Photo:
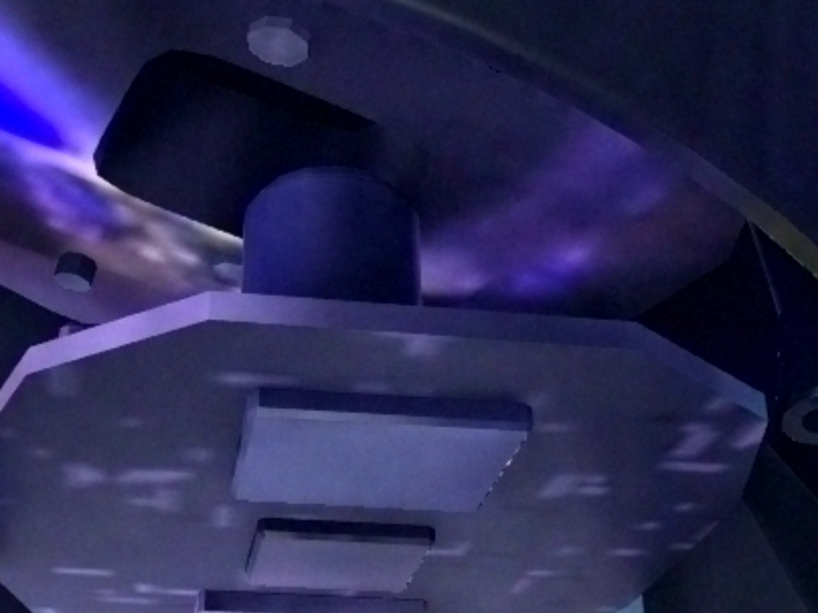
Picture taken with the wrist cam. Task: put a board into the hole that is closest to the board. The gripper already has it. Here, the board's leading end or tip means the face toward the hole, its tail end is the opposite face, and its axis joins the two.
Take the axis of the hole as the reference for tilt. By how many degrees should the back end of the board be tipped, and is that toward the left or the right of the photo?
11°, toward the left.
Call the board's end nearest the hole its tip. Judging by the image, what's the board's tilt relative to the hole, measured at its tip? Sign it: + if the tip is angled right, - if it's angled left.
-11°
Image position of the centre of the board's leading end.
(330, 203)
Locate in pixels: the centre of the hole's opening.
(256, 166)
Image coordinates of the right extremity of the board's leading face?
(417, 210)
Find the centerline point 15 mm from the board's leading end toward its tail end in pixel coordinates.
(330, 406)
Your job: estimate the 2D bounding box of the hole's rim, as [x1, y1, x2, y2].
[78, 32, 458, 274]
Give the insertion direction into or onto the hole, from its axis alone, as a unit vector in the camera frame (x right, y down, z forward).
[0.21, -0.84, 0.50]
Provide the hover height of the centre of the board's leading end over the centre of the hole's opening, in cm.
0.18
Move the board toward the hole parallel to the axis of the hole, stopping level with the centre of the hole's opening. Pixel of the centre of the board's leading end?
(336, 181)
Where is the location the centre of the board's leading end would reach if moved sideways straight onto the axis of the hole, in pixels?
(250, 188)
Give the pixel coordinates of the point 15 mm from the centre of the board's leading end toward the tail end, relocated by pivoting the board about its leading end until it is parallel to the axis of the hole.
(285, 401)
